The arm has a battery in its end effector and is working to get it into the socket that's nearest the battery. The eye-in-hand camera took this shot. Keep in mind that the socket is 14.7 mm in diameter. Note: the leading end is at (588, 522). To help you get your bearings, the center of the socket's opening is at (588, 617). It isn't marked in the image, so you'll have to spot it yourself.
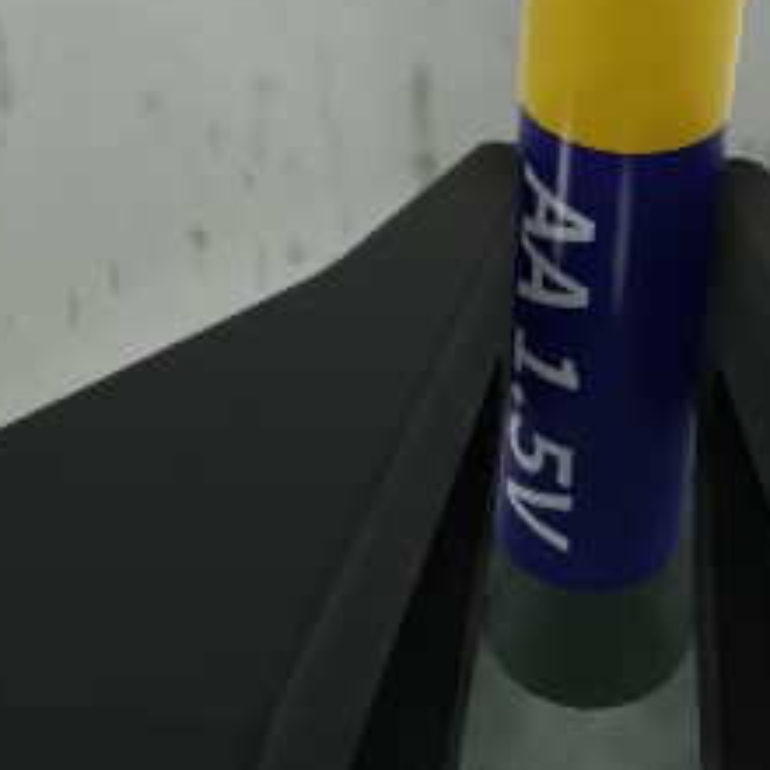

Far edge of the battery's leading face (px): (595, 455)
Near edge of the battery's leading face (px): (581, 594)
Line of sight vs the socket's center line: 40°
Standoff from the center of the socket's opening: 4.1 mm
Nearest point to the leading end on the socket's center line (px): (592, 577)
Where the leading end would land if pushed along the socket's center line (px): (584, 561)
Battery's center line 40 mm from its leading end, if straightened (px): (632, 59)
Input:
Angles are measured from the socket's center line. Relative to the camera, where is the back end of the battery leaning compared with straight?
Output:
Away from the camera
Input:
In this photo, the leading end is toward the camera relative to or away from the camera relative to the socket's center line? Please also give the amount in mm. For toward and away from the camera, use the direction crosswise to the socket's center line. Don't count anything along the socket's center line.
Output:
Away, 4.8 mm
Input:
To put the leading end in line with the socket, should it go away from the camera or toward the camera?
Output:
Toward
